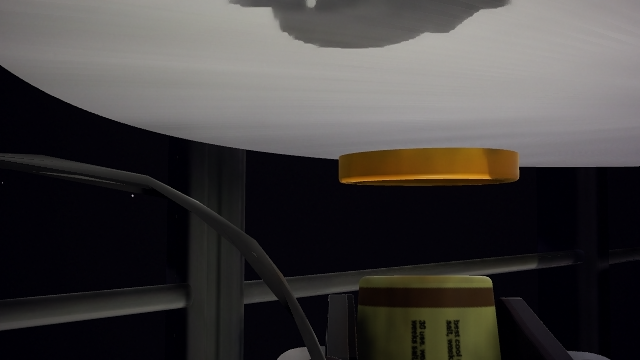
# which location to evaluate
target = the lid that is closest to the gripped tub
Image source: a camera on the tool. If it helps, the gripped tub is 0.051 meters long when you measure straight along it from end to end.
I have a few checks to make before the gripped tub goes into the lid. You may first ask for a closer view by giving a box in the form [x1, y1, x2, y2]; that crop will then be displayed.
[320, 90, 590, 360]
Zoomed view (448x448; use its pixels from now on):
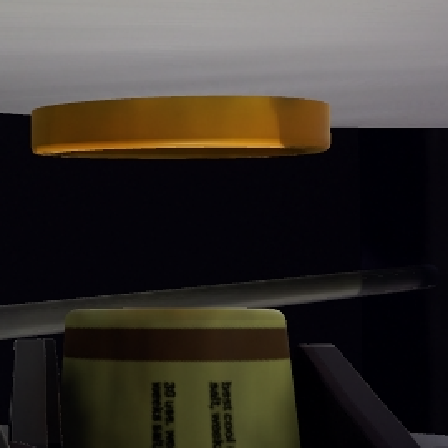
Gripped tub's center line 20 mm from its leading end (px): (177, 427)
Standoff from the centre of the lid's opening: 27 mm
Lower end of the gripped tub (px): (172, 308)
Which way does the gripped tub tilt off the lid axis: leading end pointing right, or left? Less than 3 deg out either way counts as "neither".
neither
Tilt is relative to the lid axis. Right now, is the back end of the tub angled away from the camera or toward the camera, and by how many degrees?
Toward the camera, 7 degrees
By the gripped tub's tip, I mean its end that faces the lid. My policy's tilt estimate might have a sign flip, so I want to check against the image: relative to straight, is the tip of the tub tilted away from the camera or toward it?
The tip is tilted away from the camera.
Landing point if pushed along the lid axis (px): (171, 153)
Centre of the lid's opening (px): (176, 152)
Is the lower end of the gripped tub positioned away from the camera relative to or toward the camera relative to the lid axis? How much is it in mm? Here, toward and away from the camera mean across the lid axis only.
Hard to tell from this view: somewhere between 4 mm toward and 23 mm away. I'd look again from closer, or from another side.
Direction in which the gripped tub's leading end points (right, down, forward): [0.00, -0.98, 0.18]
